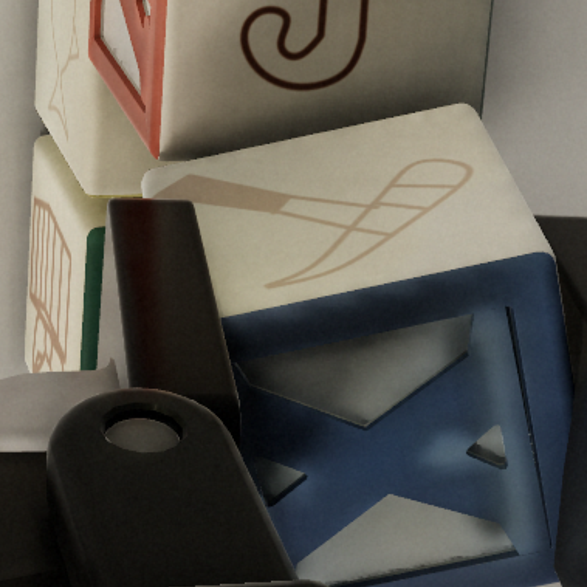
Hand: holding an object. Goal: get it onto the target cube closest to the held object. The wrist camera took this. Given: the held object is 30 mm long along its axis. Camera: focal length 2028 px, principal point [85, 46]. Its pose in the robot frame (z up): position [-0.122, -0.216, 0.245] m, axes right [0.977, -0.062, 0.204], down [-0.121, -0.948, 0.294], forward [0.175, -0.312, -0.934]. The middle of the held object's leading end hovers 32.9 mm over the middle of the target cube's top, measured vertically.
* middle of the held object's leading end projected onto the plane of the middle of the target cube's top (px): [233, 151]

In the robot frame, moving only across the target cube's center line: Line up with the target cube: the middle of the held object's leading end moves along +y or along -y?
+y
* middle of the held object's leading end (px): [333, 277]
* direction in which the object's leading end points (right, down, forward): [-0.04, -0.35, 0.94]

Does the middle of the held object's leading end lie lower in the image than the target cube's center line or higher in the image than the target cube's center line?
lower

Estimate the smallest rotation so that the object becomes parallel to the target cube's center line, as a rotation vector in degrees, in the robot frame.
[-2, 10, 0]
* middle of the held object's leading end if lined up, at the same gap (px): [326, 251]
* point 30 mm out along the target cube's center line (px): [316, 238]

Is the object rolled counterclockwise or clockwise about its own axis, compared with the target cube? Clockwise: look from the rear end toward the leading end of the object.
counterclockwise

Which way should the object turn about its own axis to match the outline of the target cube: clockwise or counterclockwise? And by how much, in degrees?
15 degrees clockwise

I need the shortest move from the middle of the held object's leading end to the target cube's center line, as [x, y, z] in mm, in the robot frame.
[-0.6, 2.7, 0.0]
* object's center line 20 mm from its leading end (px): [370, 390]

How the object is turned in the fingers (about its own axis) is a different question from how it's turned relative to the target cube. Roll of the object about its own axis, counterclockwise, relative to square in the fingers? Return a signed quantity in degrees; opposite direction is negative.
15

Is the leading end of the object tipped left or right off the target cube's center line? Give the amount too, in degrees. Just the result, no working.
10 degrees right

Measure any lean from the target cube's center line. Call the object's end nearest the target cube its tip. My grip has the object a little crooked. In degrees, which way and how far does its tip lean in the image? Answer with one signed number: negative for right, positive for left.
-10°
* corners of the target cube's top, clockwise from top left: [90, 59], [368, 52], [356, 194], [84, 205]

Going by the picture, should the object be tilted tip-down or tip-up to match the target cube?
tip-down
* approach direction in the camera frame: [-0.20, -0.29, 0.93]
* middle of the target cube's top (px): [227, 128]

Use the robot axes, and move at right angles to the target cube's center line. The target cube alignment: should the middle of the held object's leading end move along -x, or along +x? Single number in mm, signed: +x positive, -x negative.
-0.6
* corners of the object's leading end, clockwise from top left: [137, 166], [473, 94], [519, 383], [201, 449]
